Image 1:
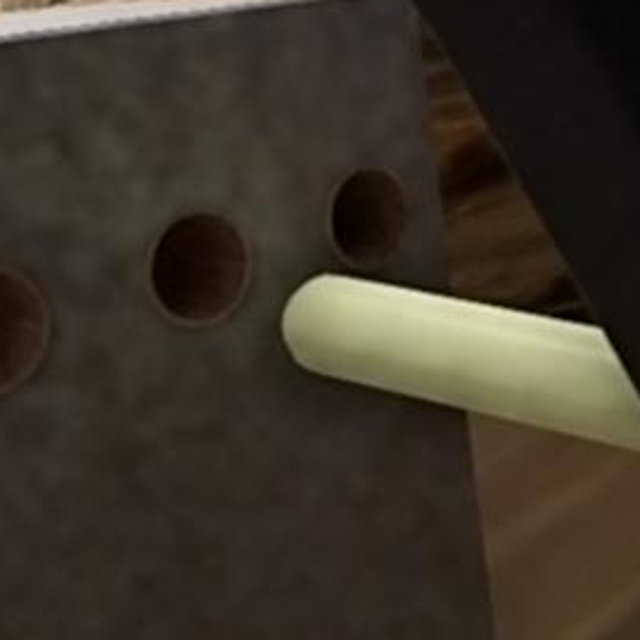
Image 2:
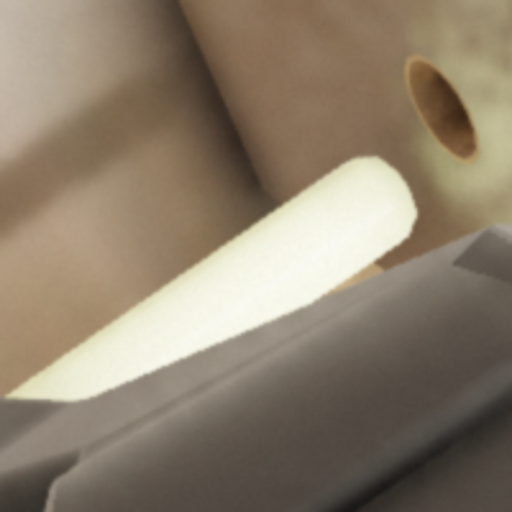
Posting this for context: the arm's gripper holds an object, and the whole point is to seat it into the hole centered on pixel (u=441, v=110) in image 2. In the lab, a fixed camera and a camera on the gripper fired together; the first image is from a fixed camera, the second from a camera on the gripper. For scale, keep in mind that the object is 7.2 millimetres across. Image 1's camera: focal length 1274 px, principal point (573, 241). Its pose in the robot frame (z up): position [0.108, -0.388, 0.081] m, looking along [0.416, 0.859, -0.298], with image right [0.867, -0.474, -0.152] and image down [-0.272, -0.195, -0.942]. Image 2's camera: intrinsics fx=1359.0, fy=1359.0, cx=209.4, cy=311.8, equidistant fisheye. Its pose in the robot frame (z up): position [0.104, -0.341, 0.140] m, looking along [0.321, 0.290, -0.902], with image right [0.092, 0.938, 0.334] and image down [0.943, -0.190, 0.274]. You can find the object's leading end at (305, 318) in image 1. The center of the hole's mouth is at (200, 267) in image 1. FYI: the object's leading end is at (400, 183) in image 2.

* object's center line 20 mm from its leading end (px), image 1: (511, 364)
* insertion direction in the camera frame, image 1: [-0.75, -0.09, 0.66]
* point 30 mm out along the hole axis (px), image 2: (76, 325)
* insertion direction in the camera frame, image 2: [0.85, -0.51, 0.16]
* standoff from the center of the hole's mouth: 2.9 mm
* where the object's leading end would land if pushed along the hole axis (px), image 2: (430, 165)
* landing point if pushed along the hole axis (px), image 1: (283, 314)
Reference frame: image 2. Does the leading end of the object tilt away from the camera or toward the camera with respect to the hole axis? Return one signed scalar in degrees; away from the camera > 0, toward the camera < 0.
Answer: -5
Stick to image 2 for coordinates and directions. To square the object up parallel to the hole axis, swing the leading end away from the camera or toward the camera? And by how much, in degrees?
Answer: away, 5°
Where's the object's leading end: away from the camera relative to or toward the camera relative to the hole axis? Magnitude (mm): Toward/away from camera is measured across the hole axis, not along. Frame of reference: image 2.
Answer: away, 7.9 mm
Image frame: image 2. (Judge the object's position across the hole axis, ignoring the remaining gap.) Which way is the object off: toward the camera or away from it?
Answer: Away from the camera, 7.9 mm.
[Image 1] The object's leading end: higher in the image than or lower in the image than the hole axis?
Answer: lower
